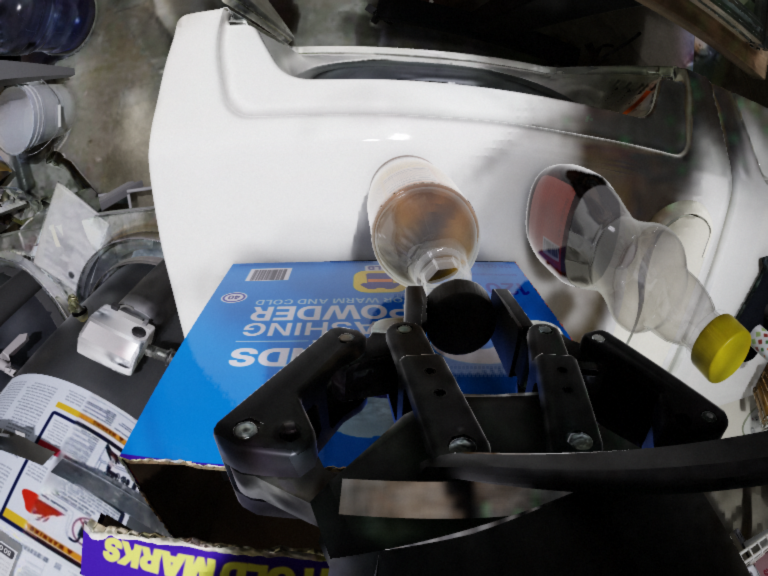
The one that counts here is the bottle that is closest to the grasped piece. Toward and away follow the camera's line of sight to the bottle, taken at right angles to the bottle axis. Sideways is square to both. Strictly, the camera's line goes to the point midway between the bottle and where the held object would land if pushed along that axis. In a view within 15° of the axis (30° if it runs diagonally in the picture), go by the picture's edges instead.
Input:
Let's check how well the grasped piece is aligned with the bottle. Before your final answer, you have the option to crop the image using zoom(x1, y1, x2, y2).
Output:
zoom(390, 230, 510, 350)
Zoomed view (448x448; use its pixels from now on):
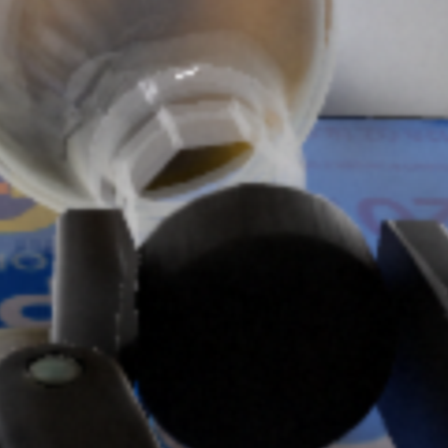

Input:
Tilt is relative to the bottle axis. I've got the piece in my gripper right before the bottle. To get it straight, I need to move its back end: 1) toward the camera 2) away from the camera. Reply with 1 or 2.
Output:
2

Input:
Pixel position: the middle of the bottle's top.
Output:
[216, 217]

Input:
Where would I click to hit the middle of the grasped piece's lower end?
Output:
[250, 301]

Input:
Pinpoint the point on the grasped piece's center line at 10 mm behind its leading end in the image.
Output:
[264, 344]

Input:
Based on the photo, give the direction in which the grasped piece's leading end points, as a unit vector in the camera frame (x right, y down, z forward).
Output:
[0.01, -0.42, 0.91]

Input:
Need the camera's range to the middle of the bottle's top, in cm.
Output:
18.5 cm

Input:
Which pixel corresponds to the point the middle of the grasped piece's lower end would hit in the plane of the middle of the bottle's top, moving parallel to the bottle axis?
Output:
[218, 219]
